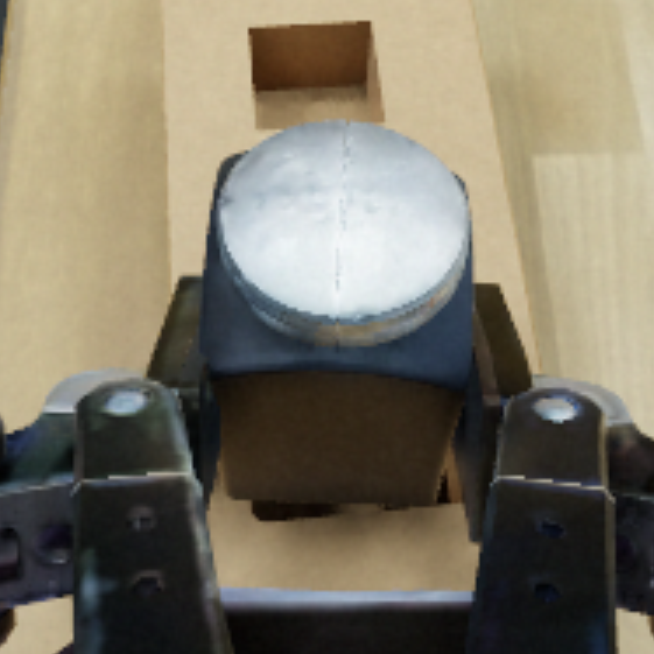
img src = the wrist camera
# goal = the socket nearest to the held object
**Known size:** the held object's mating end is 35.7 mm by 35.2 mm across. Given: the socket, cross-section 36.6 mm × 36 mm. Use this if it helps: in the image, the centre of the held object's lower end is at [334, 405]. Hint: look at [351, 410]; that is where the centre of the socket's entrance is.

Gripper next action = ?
Turn the held object 8° anticlockwise, as seen from its back end. Move the held object 3 mm to the right. Then push it straight in.
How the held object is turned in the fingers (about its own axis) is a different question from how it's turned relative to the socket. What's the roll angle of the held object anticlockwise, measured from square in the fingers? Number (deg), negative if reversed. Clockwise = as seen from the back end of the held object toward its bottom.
-1
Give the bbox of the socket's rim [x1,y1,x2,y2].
[239, 307, 471, 524]
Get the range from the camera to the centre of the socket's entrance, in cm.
20.8 cm
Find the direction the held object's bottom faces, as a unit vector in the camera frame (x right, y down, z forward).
[-0.07, 0.49, 0.87]
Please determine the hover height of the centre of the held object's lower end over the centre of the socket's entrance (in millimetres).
1
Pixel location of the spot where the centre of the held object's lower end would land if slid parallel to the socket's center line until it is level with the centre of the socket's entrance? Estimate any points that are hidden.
[334, 407]
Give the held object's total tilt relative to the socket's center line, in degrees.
1
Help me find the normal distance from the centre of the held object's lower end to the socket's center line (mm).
3
